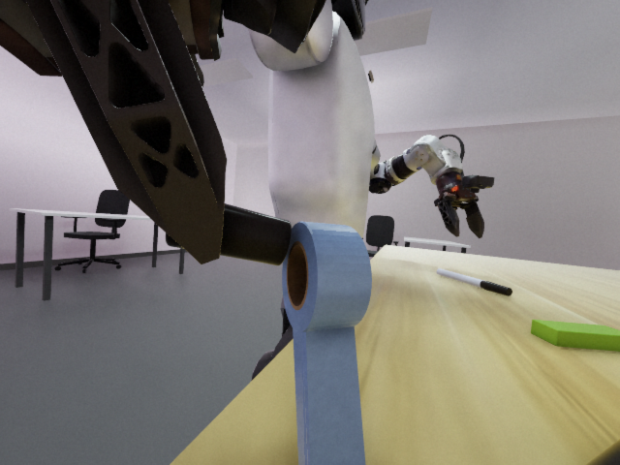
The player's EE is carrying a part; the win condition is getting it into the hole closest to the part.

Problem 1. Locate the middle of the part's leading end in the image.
(283, 243)

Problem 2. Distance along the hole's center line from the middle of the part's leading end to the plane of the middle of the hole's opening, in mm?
2.5 mm

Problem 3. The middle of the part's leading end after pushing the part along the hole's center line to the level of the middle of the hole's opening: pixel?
(290, 243)

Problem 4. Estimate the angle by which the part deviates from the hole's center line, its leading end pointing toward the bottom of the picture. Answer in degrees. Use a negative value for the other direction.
9.8

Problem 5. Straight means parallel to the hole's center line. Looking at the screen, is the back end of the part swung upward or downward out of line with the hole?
upward

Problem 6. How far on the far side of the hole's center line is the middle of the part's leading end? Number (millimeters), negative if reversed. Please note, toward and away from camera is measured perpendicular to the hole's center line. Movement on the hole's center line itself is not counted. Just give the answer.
8.5

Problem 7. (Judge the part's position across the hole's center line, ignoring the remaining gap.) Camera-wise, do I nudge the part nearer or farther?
nearer
